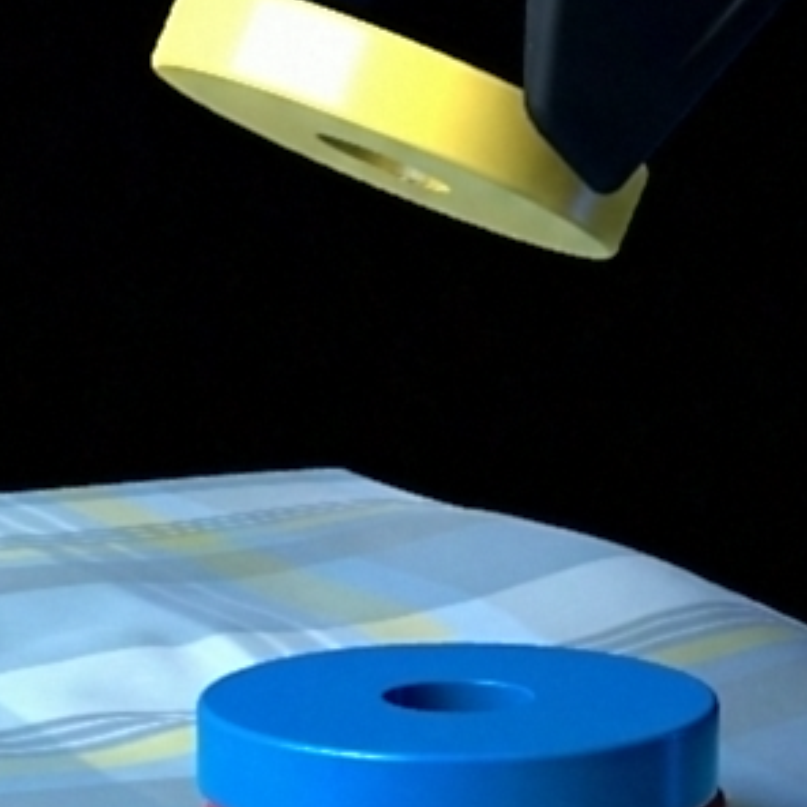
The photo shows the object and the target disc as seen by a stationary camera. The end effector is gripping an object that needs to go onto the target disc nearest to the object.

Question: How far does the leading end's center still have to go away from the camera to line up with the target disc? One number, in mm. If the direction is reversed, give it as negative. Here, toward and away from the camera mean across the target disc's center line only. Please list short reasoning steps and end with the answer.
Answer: Leading end at (381, 162), target disc at (457, 695)
Gap along the axis ≈ 41.7 mm
Pushed straight on, it lands at (383, 618)
Its miss has a component of 76.5 px away from the camera
Scale that way ≈ 2.4 px/mm
Offset = 76.5 / 2.4 = 31.9 mm
Answer: -31.9
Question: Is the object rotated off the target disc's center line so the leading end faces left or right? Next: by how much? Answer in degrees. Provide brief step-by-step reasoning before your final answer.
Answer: Leading end at (381, 162)
10 mm back along its center line: (424, 60)
If it were straight, that would be at (381, 51)
The difference has a component of 43.0 px right
At about 11.19 px/mm, that's 43.0 / 11.19 = 3.8 mm
Its tail end leans asin(3.8 / 10) = 22° that way, so its leading end points left
Answer: Left, 22 degrees
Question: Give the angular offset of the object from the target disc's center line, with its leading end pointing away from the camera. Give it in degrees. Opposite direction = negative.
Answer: -14
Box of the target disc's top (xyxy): [195, 640, 721, 754]
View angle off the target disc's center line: 77 degrees
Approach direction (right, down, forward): [0.01, 0.98, 0.21]
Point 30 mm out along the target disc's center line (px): (457, 351)
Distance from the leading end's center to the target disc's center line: 32.5 mm
